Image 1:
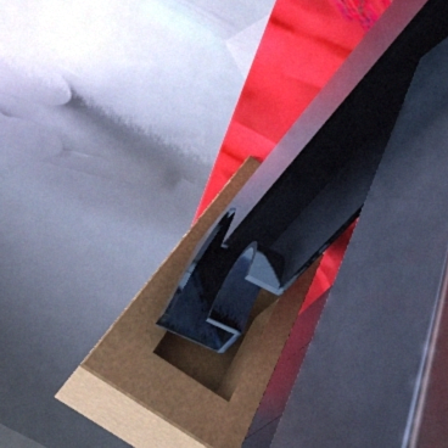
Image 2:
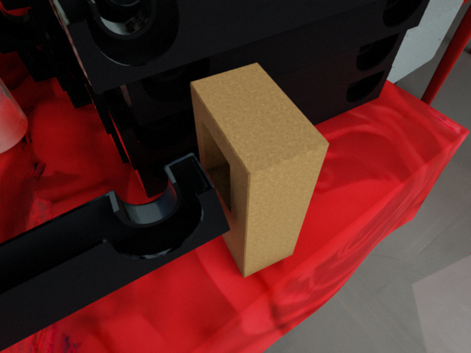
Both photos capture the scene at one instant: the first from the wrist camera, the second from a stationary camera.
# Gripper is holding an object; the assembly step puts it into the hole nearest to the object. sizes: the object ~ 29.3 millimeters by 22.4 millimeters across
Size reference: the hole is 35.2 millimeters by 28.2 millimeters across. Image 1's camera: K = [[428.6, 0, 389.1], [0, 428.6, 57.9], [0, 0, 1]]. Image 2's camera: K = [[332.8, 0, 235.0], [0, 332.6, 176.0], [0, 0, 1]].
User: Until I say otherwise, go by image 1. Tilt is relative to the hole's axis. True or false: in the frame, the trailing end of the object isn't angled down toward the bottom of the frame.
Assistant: True

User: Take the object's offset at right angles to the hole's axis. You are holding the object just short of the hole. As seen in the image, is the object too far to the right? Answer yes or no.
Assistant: No

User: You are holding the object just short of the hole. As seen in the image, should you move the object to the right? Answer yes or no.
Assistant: Yes

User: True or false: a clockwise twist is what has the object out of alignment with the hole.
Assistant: False

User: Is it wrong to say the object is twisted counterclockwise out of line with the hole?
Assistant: No

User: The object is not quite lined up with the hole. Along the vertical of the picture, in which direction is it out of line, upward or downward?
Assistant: Upward

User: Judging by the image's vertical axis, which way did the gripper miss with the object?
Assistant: Up

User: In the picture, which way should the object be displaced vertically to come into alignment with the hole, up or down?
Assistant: Down
